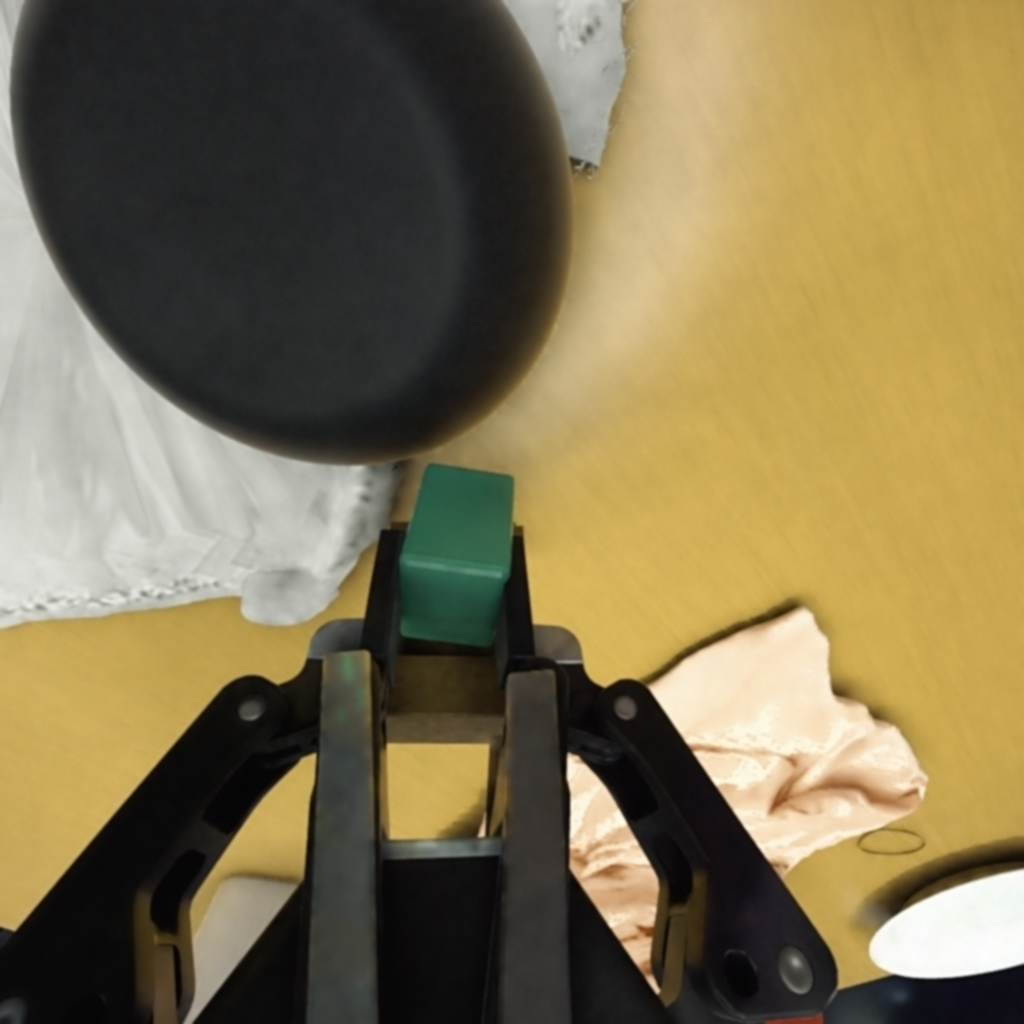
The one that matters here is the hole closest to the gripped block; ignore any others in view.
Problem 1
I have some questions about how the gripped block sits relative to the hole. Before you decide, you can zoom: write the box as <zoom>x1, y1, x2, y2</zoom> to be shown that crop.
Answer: <zoom>260, 410, 560, 710</zoom>
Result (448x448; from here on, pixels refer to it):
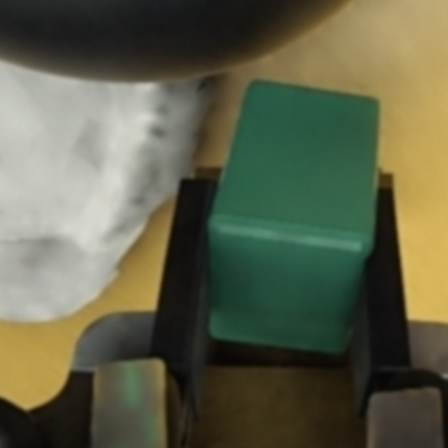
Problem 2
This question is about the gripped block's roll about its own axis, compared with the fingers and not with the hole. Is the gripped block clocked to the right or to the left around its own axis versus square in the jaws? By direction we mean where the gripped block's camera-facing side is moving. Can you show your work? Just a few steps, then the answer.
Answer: Across its leading end, its midline runs from [227, 261] to [352, 277]
Square in the fingers, that would run from [227, 266] to [352, 272]
So it's rolled about 6° to the left
Answer: Left
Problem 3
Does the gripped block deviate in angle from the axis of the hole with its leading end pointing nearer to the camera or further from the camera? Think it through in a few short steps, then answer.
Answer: If it were straight, the gripped block would be seen about 32° from end-on
It's seen about 37° from end-on
Its tail end leans 37 - 32 = 5° further from the camera, so its leading end points nearer to the camera
Answer: Nearer
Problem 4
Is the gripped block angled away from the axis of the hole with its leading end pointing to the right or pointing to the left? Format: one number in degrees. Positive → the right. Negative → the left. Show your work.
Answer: Leading end at [290, 269]
30 mm back along its center line: [301, 178]
If it were straight, that would be at [287, 187]
The difference has a component of 14.9 px to the right
At about 5.11 px/mm, that's 14.9 / 5.11 = 2.9 mm
Its tail end leans asin(2.9 / 30) = 6° that way, so its leading end points to the left
Answer: -6
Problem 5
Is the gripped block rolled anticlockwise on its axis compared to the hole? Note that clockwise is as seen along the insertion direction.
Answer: No
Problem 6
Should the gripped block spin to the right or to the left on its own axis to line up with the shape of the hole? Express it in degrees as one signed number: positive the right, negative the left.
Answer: 4
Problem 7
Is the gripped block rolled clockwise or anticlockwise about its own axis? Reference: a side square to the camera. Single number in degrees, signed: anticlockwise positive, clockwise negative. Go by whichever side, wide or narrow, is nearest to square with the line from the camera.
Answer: -2
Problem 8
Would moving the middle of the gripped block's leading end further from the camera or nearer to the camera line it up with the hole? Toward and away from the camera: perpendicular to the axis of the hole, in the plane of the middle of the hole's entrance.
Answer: Further
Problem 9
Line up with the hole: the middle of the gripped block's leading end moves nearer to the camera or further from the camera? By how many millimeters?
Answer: Further, 1.9 mm
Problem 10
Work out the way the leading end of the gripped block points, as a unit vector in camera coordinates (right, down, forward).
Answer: [-0.16, 0.71, 0.68]
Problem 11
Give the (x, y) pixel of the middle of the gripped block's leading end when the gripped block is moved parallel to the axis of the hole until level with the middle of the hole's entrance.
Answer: [291, 280]
